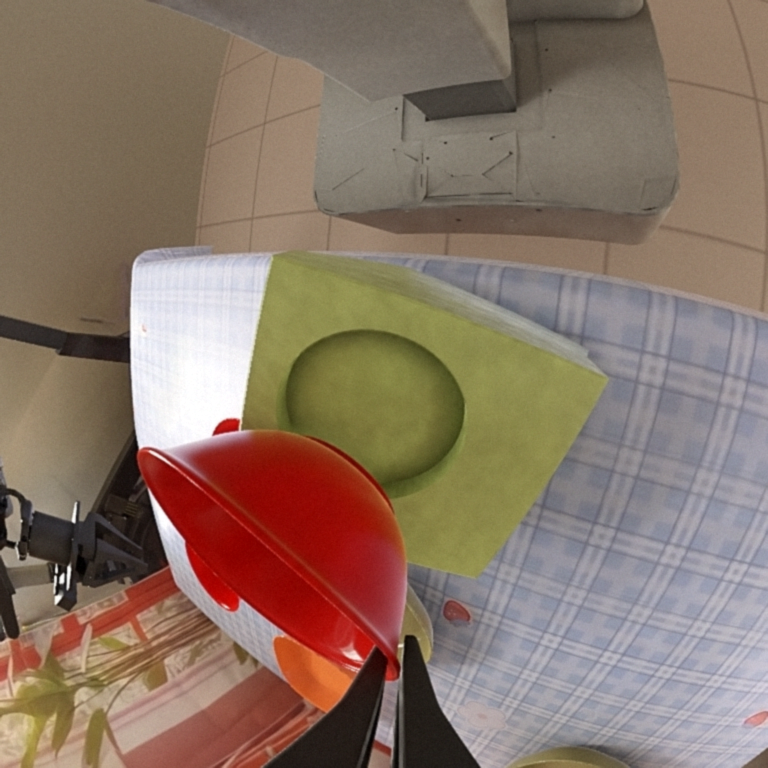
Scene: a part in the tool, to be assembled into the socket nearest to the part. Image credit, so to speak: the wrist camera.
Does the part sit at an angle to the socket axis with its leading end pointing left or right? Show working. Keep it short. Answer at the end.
Leading end at (333, 492)
30 mm back along its center line: (284, 547)
If it were straight, that would be at (314, 548)
The difference has a component of 30.3 px left
At about 2.98 px/mm, that's 30.3 / 2.98 = 10.2 mm
Its back end leans asin(10.2 / 30) = 20° that way, so its leading end points right
Final answer: right
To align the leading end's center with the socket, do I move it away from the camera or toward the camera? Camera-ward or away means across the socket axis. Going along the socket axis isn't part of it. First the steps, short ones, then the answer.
Leading end at (333, 492), socket at (368, 424)
Gap along the axis ≈ 21.8 mm
Pushed straight in, it lands at (345, 460)
Its miss has a component of 41.0 px away from the camera
Scale that way ≈ 1.98 px/mm
Offset = 41.0 / 1.98 = 20.7 mm
Final answer: toward
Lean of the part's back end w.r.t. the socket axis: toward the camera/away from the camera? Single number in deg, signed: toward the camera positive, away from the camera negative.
-18
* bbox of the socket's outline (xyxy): [275, 330, 467, 499]
